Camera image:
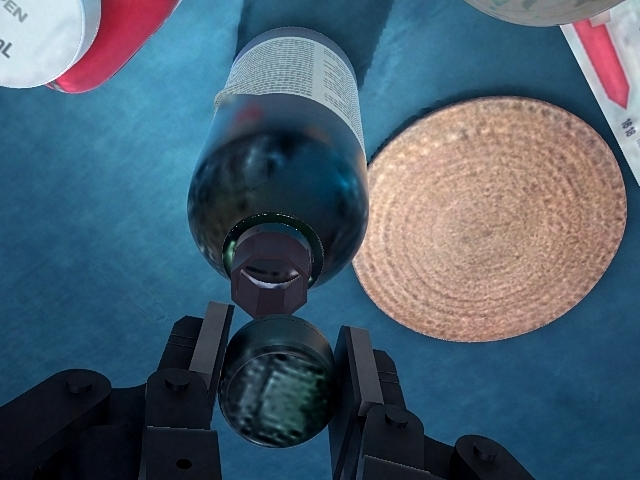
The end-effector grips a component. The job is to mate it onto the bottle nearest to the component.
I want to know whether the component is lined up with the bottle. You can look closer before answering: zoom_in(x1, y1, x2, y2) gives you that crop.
zoom_in(210, 180, 480, 450)
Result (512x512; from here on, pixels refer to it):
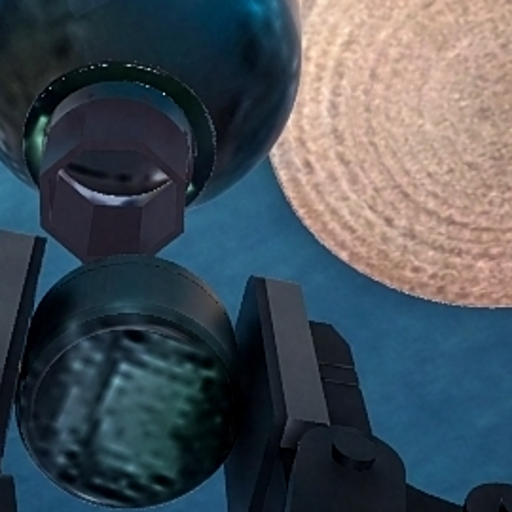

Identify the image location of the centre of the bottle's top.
(112, 204)

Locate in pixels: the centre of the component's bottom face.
(131, 350)

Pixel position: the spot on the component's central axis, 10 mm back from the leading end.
(129, 384)

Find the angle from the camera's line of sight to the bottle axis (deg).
33.1 degrees

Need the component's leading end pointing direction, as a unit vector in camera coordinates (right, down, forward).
[-0.04, -0.28, 0.96]

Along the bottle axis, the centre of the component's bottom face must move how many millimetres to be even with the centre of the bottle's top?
27.6 mm

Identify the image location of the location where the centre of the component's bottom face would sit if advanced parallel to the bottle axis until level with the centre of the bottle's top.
(140, 238)

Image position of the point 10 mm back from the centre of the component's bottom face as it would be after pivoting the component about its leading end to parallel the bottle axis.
(126, 398)

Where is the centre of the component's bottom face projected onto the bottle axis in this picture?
(99, 314)

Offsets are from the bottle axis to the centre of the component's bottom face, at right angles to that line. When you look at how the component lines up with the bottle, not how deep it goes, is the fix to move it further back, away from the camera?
No

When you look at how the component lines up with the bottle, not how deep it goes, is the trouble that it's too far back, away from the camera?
Yes

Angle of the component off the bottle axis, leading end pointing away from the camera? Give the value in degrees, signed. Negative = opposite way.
13.1

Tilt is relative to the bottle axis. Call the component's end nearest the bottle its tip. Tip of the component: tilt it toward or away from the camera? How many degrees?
Toward, 13.1°

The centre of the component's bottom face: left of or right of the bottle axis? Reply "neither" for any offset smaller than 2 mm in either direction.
Right

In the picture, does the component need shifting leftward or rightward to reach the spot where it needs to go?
It needs shifting leftward.
